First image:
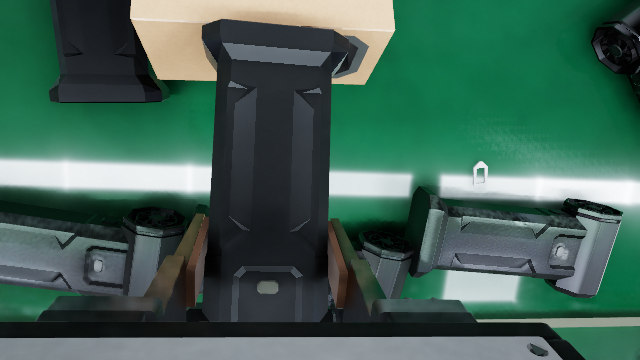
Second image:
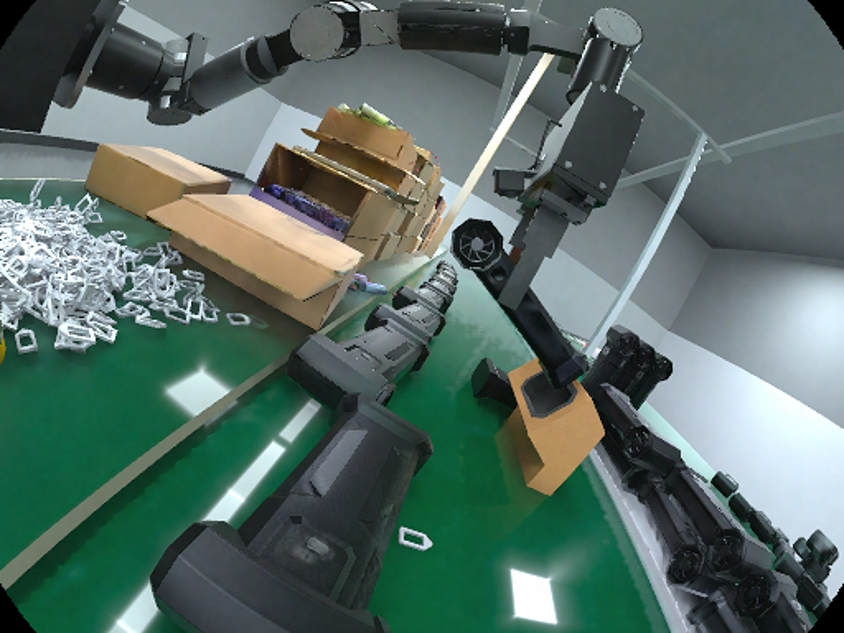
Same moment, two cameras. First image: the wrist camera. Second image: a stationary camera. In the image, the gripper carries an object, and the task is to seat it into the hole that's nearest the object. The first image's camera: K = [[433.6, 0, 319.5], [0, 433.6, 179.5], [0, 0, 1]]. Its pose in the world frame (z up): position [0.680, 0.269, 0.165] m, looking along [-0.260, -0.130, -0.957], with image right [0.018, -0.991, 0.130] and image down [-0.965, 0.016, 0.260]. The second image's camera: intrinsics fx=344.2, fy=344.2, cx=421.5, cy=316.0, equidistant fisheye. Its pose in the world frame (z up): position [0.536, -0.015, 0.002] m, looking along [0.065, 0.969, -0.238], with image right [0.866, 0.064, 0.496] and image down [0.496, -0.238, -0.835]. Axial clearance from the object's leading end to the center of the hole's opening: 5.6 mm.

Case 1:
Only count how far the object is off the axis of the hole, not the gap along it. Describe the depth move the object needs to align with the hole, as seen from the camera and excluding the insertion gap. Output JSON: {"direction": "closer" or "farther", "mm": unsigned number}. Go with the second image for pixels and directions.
{"direction": "closer", "mm": 11}
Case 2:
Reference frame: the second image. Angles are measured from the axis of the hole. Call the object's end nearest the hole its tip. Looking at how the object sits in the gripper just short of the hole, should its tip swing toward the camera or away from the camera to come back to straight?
Its tip should swing 2.7° away from the camera.
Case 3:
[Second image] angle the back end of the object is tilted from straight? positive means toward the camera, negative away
-2.7°
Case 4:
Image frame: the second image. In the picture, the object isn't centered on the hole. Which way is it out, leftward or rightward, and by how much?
Rightward, 23 mm
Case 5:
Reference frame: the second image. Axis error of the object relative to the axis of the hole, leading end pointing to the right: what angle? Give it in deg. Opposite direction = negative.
7.5
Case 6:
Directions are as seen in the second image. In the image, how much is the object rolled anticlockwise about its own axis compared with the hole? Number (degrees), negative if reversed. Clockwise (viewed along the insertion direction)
-0.4
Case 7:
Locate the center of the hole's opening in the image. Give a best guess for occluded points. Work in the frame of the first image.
[291, 57]
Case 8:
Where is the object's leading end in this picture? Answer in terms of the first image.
[276, 41]
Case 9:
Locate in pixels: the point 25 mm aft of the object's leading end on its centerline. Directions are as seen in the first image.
[273, 95]
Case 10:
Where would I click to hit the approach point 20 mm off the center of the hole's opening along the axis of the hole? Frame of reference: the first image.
[292, 93]
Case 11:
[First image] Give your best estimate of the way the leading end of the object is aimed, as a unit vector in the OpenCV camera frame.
[0.03, -0.99, 0.11]
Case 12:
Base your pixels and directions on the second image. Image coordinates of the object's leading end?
[564, 367]
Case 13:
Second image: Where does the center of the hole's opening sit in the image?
[546, 389]
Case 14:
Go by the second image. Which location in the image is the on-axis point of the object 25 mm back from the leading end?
[550, 346]
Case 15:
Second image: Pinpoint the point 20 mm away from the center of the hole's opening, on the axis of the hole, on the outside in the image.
[538, 372]
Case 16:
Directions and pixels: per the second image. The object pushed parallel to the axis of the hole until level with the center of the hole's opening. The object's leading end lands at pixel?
[566, 372]
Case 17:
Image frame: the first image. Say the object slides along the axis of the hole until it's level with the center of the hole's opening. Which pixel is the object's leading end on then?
[275, 30]
